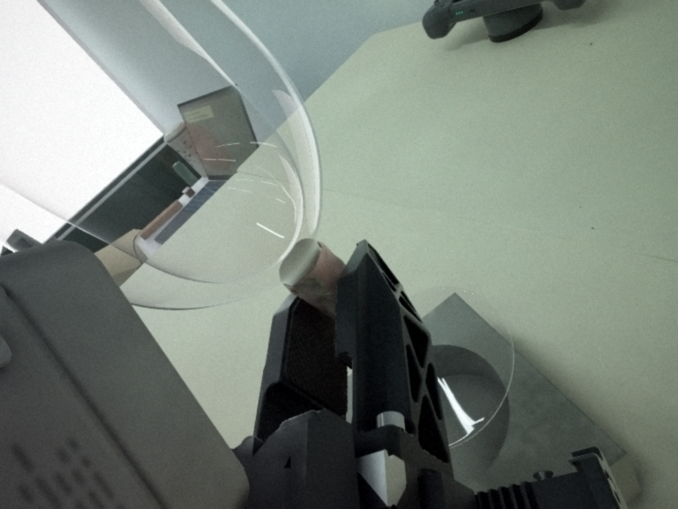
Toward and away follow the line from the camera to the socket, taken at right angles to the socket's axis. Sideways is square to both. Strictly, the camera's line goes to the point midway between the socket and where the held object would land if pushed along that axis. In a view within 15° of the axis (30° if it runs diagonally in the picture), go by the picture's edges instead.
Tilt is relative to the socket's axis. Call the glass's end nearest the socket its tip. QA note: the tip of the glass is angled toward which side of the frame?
Right

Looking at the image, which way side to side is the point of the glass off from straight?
Right

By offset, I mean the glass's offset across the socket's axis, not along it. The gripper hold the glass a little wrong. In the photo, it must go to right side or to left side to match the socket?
Left side

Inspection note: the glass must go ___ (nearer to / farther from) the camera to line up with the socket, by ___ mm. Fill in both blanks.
Farther from, 11.0 mm

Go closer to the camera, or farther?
Farther.

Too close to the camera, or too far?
Too close.
